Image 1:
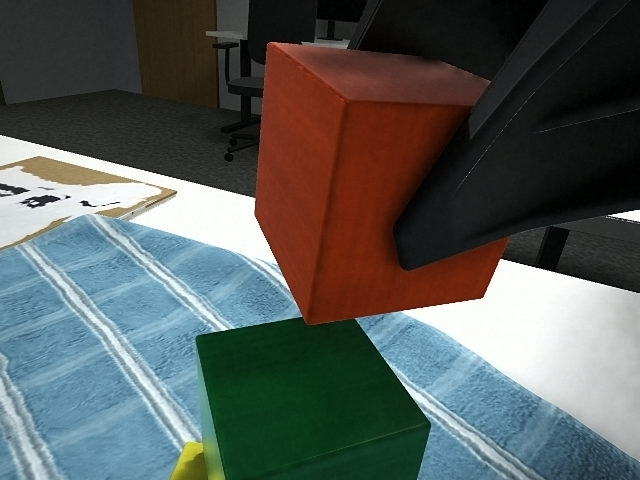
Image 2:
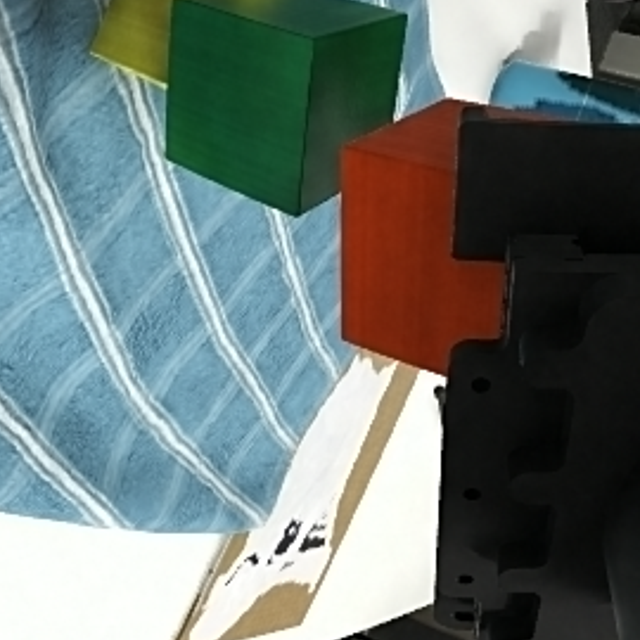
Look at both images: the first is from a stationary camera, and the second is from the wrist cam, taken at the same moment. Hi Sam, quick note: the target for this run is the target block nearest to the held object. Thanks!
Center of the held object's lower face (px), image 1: (359, 254)
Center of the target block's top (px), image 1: (302, 374)
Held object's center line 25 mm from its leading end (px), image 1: (378, 174)
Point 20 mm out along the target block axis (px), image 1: (307, 314)
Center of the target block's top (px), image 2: (356, 110)
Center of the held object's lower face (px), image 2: (395, 212)
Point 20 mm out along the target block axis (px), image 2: (419, 130)
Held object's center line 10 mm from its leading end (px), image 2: (430, 222)
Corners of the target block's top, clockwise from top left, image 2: (314, 38), (409, 12), (389, 165), (297, 221)
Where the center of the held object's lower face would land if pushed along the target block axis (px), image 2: (309, 181)
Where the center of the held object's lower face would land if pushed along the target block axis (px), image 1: (350, 327)
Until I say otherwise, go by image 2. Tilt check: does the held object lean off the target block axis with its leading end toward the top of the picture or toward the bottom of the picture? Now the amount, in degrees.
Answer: Down, 4 deg
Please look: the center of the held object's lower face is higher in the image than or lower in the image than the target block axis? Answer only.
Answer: Lower
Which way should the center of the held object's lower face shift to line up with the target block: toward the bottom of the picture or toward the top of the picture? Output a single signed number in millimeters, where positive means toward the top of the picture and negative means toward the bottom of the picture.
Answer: 22
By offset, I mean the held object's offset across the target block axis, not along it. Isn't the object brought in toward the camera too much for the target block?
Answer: Yes
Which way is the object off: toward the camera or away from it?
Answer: Toward the camera, 12 mm.
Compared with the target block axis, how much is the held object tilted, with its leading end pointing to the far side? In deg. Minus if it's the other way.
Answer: 5
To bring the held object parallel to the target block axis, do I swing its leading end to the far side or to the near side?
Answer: Near side
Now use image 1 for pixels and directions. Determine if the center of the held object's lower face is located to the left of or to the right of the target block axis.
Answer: Right
